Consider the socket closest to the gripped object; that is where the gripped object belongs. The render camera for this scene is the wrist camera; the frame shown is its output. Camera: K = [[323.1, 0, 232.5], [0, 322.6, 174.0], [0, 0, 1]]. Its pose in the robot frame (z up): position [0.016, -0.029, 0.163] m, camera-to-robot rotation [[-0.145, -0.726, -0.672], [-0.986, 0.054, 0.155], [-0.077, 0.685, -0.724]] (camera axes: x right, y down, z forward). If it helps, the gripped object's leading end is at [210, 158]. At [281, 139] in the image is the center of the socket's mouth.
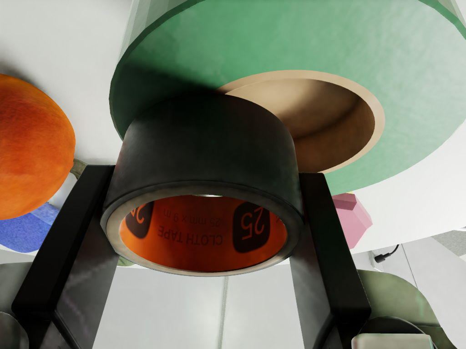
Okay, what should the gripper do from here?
Swing the gripped object's back end 11 deg to the far side, pivoting on its leading end. Shift the gripped object 19.7 mm right and 3.3 mm to the near side. Then push it straight in.
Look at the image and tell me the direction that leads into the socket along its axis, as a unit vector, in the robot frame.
[0.33, 0.00, -0.94]
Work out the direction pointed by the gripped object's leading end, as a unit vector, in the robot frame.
[0.15, 0.06, -0.99]
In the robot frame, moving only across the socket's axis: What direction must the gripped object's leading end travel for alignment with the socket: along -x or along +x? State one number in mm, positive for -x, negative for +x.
-0.6
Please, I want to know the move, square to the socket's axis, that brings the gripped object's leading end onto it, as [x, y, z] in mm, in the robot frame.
[0.6, -20.0, 0.2]
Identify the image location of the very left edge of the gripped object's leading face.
[126, 160]
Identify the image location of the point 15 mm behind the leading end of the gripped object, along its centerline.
[207, 203]
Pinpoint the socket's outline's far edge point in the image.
[274, 178]
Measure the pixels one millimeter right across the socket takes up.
3.7
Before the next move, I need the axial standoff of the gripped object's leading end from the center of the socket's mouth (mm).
4.3
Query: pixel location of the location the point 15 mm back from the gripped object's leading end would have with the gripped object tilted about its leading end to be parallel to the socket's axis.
[206, 208]
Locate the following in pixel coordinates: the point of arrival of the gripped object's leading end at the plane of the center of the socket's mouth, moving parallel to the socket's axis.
[210, 145]
